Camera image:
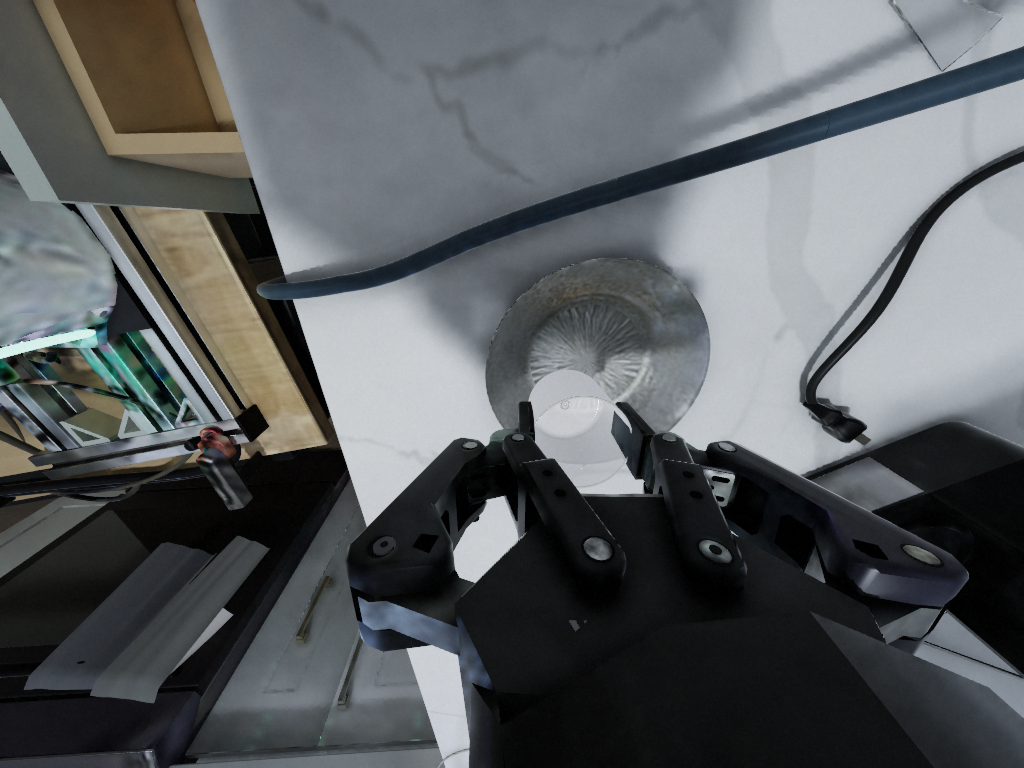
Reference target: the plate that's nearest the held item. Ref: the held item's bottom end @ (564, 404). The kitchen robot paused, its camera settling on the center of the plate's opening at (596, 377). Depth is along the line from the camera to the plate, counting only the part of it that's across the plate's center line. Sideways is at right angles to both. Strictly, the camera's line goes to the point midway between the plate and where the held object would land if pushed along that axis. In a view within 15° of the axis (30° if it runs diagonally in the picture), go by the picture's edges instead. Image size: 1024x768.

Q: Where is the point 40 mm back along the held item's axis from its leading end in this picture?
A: (577, 435)
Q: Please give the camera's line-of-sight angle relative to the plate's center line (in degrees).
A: 30 degrees
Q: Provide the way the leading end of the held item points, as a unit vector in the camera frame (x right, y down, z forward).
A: [0.01, -0.31, 0.95]
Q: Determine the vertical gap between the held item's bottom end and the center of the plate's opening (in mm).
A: 5 mm
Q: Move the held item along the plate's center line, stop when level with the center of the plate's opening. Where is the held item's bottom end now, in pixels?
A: (563, 400)
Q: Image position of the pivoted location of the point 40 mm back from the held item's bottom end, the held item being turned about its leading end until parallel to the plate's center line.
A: (580, 445)
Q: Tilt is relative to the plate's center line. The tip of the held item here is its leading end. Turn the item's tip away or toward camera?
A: toward
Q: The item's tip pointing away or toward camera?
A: away
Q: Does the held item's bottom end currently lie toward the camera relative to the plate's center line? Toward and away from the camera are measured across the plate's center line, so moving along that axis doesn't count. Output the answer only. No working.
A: No
